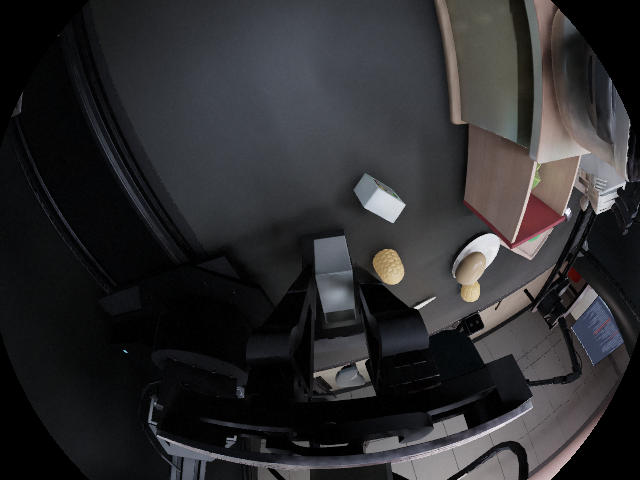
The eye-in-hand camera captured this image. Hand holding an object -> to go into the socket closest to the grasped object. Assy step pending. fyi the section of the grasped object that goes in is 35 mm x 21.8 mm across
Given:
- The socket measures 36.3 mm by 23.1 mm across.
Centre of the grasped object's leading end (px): (336, 291)
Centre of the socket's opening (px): (338, 301)
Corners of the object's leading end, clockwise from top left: (321, 276), (348, 272), (355, 309), (323, 313)
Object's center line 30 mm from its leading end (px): (332, 261)
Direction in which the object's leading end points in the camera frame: [0.14, 0.79, 0.59]
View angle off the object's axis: 40 deg
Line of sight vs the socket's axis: 36 deg
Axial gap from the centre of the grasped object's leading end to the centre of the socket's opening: 13.7 mm
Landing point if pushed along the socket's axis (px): (338, 303)
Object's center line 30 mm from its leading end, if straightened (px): (332, 262)

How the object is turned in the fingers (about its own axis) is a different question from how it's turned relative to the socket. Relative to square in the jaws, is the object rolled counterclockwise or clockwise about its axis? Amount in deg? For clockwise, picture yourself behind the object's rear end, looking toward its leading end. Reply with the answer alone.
Counterclockwise, 1 deg

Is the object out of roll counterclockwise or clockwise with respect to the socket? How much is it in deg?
Clockwise, 1 deg

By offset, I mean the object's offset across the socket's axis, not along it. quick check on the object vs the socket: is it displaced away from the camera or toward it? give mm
toward the camera, 1.5 mm

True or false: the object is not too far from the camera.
True

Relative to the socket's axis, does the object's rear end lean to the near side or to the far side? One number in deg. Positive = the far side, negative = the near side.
2

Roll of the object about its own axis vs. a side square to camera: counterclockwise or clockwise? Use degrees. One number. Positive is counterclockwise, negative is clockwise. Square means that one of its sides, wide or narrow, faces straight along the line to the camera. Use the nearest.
-1
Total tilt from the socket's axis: 2 deg
